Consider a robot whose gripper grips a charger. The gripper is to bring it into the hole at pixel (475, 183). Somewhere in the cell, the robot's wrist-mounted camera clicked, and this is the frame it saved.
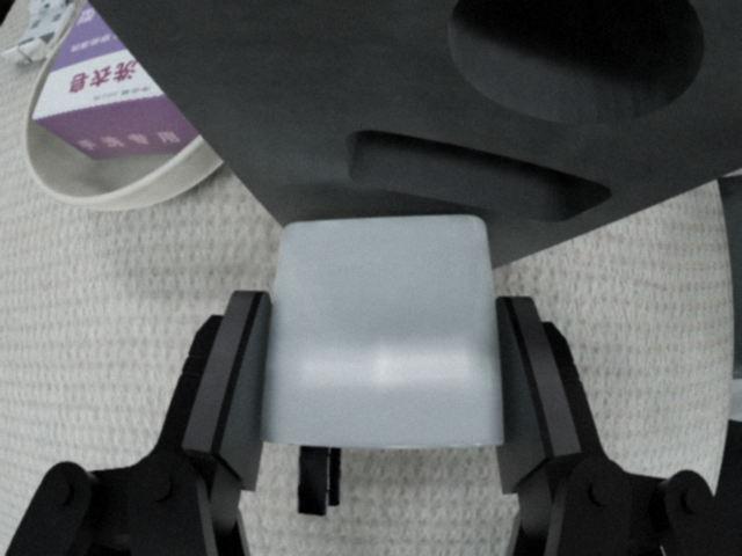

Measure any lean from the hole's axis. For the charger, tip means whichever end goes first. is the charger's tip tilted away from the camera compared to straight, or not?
yes
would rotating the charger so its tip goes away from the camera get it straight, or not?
no
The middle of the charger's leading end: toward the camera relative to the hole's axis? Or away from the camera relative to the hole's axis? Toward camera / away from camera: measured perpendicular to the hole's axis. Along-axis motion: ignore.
away
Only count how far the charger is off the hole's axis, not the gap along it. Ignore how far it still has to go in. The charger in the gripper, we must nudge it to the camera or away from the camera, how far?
To the camera, 26 mm.
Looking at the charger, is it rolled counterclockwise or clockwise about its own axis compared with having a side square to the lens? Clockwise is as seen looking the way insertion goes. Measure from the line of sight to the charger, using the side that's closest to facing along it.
counterclockwise
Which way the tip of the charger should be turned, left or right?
It should be turned to the right.
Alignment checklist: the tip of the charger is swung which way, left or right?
left
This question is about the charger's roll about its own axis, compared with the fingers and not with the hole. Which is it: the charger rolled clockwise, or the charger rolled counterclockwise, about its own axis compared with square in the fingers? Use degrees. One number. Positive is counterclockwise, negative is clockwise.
+7
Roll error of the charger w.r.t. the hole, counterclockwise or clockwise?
counterclockwise
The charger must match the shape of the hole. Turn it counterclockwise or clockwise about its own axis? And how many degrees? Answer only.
clockwise, 10°
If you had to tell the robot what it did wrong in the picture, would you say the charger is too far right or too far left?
I'd say it's too far left.
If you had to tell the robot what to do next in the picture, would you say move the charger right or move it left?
I'd say move it right.
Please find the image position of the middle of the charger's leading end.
[384, 244]
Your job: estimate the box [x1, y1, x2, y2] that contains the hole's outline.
[343, 125, 624, 225]
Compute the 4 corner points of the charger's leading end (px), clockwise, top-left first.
[276, 221], [488, 212], [474, 264], [305, 269]
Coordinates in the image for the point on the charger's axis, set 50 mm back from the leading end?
[382, 450]
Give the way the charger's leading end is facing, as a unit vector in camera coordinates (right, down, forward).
[0.02, -0.91, 0.41]
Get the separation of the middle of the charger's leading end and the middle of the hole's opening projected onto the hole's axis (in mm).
9 mm
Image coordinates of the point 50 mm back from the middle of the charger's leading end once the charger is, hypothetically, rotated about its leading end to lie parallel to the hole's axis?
[352, 436]
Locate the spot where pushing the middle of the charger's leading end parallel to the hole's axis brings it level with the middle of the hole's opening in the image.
[390, 209]
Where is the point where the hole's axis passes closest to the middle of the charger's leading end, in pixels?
[470, 229]
